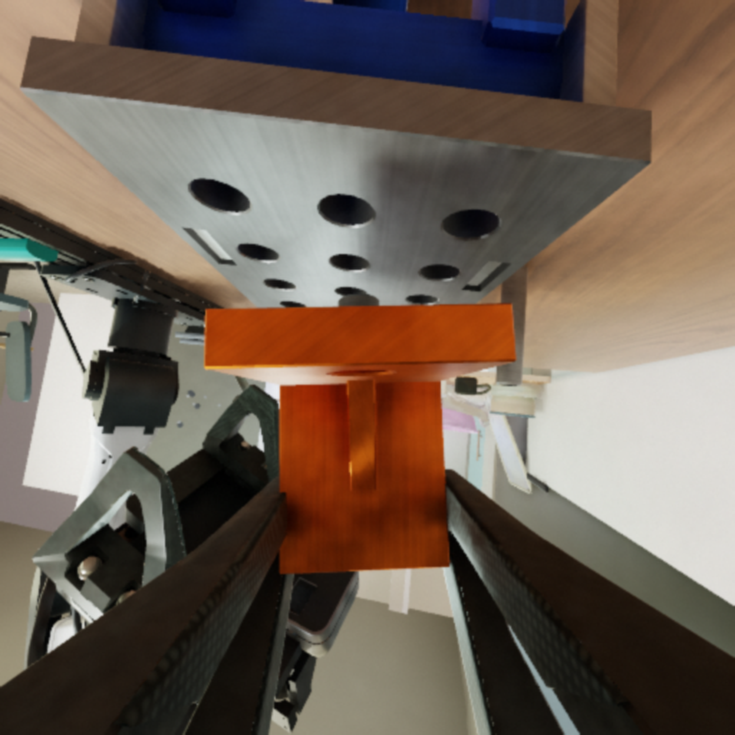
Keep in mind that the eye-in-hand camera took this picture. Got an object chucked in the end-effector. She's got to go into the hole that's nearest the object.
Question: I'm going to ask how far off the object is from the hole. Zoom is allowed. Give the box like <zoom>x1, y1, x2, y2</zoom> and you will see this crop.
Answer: <zoom>240, 220, 510, 490</zoom>
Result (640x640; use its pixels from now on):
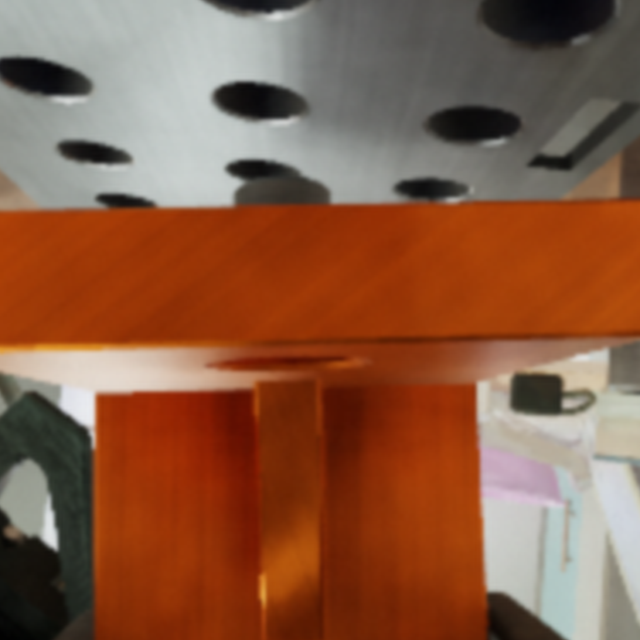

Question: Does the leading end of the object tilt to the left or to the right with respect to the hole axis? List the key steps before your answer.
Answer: Leading end at (282, 189)
30 mm back along its center line: (289, 487)
If it were straight, that would be at (251, 486)
The difference has a component of 38.2 px to the right
At about 10.19 px/mm, that's 38.2 / 10.19 = 3.7 mm
Its tail end leans asin(3.7 / 30) = 7° that way, so its leading end points to the left
Final answer: Left

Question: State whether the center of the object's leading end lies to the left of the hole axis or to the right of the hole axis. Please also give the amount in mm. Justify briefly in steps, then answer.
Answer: Leading end at (282, 189), hole at (260, 104)
Gap along the axis ≈ 11.4 mm
Pushed straight in, it lands at (293, 82)
Its miss has a component of 30.1 px to the right
Scale that way ≈ 9.33 px/mm
Offset = 30.1 / 9.33 = 3.2 mm
Final answer: Right, 3.2 mm

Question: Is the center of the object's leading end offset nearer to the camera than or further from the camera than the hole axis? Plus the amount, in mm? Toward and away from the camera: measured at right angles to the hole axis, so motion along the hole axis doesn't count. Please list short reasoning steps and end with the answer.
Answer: Leading end at (282, 189), hole at (260, 104)
Gap along the axis ≈ 11.4 mm
Pushed straight in, it lands at (293, 82)
Its miss has a component of 25.7 px nearer to the camera
Scale that way ≈ 3.9 px/mm
Offset = 25.7 / 3.9 = 6.6 mm
Final answer: Nearer, 6.6 mm
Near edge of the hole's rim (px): (261, 83)
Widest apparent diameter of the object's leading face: 98 px
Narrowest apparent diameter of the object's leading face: 30 px
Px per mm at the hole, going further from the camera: 3.6
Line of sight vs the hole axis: 67°
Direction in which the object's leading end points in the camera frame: [-0.03, -0.99, 0.10]
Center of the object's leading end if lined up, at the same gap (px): (249, 203)
